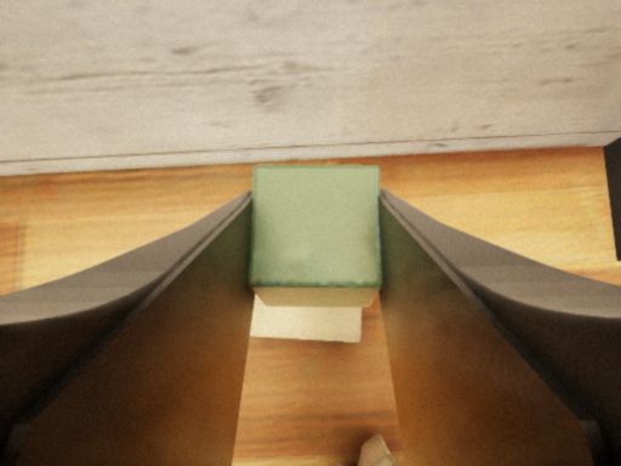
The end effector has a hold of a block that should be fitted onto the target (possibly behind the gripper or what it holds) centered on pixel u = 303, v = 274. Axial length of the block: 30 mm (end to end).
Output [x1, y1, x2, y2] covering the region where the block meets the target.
[190, 130, 440, 380]
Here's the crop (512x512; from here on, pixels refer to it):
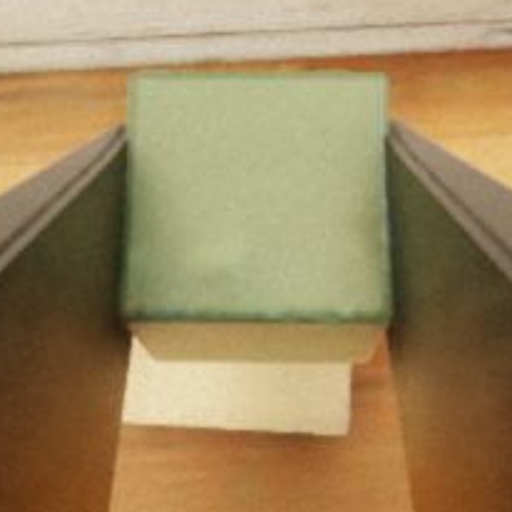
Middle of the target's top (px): (230, 295)
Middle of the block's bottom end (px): (261, 258)
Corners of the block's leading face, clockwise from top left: (160, 158), (366, 159), (371, 365), (151, 363)
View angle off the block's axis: 14°
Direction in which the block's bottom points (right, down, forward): [0.03, 0.29, 0.96]
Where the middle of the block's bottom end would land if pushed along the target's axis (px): (262, 281)
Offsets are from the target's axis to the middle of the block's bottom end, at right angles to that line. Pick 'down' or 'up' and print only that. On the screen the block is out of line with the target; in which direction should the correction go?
down
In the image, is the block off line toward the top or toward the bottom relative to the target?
Toward the top
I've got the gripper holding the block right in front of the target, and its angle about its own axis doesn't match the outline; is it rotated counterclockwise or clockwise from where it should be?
It's rotated 2° counterclockwise from where it should be.
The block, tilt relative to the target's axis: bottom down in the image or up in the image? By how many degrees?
Down, 7°
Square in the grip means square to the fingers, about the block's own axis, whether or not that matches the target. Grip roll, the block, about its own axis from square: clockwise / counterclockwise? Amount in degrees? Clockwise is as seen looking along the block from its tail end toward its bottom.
Clockwise, 1°
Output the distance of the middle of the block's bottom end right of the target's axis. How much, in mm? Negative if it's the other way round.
5.4
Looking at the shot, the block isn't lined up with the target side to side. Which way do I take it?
Left
